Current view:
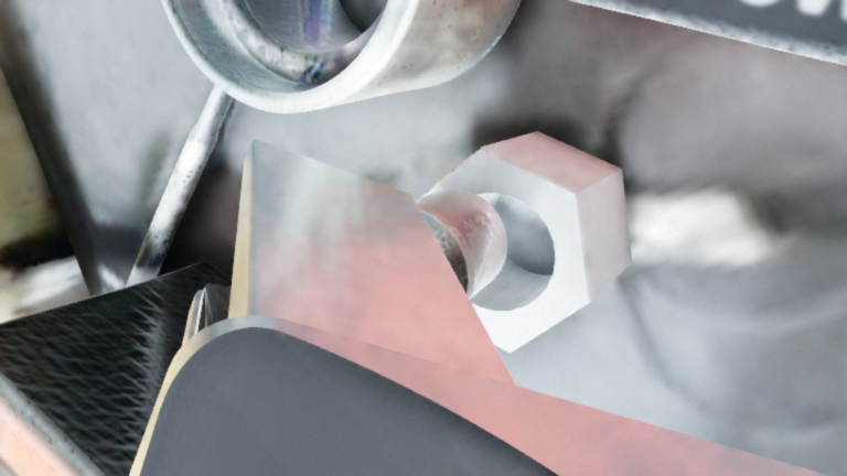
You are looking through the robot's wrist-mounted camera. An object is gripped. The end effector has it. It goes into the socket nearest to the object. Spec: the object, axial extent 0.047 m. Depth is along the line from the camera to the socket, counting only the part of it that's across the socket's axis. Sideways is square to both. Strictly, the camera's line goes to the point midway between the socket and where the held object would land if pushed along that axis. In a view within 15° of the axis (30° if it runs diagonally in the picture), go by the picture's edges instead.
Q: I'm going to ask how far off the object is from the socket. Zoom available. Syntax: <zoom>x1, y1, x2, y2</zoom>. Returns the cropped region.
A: <zoom>360, 100, 640, 380</zoom>
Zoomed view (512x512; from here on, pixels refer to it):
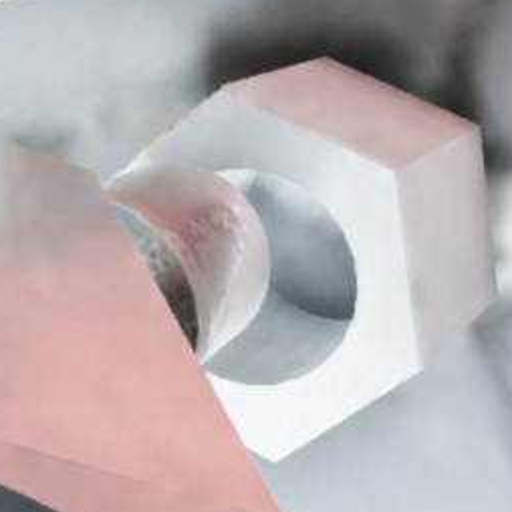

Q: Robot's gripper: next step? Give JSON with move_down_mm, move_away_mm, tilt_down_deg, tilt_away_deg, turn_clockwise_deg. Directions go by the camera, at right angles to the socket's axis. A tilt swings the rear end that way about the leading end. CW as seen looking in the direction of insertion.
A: {"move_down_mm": 5.4, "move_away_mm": 0.1, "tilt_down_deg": -1, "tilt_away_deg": 4, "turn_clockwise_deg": 0}
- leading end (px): (175, 257)
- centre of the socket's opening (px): (246, 279)
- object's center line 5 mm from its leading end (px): (156, 268)
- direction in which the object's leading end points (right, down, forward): [0.40, -0.20, 0.90]
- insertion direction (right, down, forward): [0.46, -0.21, 0.86]
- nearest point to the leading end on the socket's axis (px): (200, 306)
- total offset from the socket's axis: 5.4 mm
